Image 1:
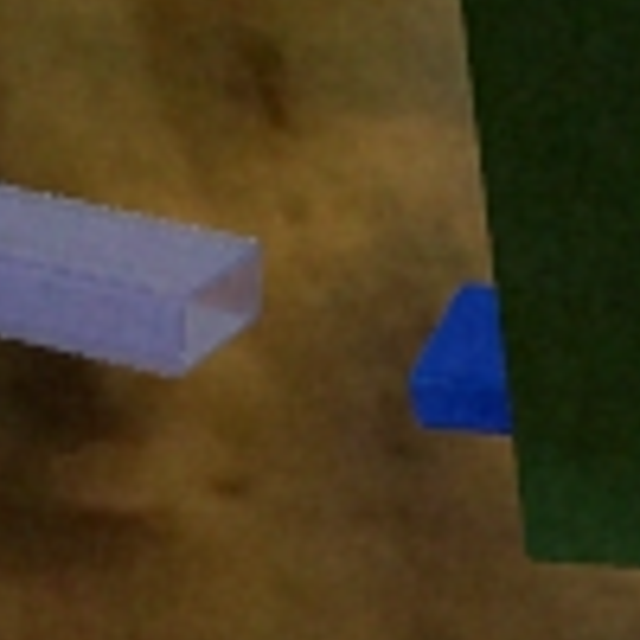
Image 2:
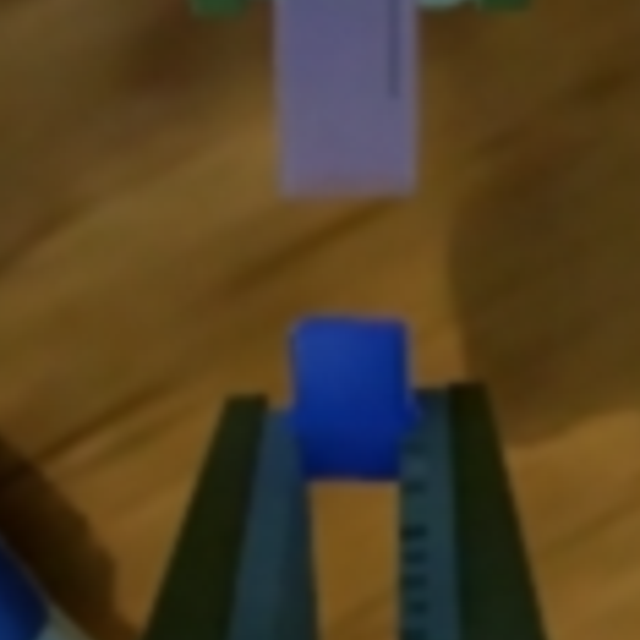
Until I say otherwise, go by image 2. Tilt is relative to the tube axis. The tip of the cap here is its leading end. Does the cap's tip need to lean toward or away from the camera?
It needs to lean toward the camera.
